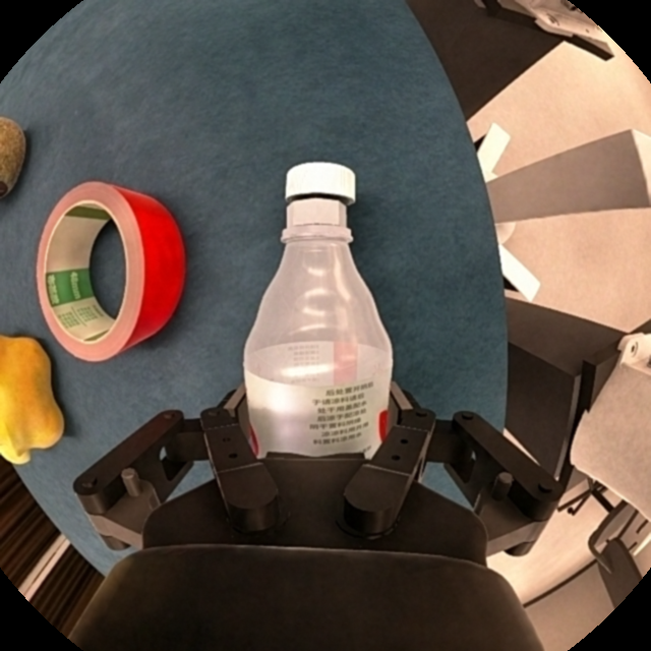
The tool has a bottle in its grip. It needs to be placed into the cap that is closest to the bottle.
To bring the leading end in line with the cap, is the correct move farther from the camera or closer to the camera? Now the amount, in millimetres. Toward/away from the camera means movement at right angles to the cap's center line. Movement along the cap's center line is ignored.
Unclear from this view: probably between 4 mm closer and 6 mm farther. I'd look again from closer, or from another side.
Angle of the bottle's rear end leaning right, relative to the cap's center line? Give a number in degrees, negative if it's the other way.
1.9
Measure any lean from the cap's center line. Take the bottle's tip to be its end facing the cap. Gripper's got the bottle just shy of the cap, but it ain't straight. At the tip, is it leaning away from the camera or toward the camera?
Away
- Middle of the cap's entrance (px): x=320, y=200
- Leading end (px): x=316, y=206
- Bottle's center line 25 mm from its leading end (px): x=316, y=260
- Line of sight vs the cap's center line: 77.8°
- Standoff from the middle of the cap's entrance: 3 mm
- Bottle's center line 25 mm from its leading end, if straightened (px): x=314, y=260
